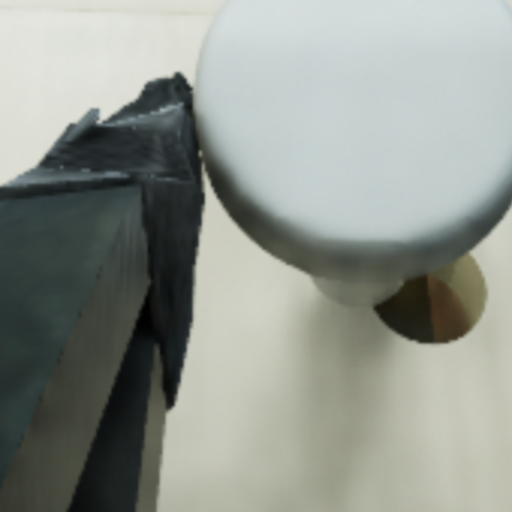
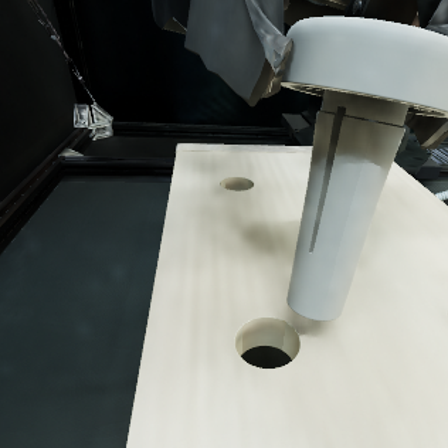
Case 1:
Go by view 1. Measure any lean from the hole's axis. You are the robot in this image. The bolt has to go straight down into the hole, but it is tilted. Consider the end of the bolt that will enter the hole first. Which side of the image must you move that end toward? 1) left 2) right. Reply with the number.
1
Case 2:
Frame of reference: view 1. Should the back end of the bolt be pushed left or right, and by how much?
Right, 3°
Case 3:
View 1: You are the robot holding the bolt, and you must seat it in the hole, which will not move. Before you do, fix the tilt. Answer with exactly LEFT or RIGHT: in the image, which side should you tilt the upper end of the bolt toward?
RIGHT
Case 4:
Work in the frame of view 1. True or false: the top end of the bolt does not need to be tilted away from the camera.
False
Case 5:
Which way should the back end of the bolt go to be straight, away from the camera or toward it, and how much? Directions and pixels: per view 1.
Away from the camera, 13 degrees.
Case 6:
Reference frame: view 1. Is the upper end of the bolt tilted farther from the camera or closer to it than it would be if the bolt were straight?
closer
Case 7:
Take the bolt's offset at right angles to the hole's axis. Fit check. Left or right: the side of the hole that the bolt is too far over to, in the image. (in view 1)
Left
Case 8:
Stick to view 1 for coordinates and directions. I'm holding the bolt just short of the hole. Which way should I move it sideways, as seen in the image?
Right.
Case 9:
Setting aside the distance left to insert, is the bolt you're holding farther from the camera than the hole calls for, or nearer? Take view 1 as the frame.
Nearer
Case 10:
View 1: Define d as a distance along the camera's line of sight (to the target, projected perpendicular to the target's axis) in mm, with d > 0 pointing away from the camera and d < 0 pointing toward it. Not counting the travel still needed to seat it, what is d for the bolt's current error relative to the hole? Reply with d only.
-4.8
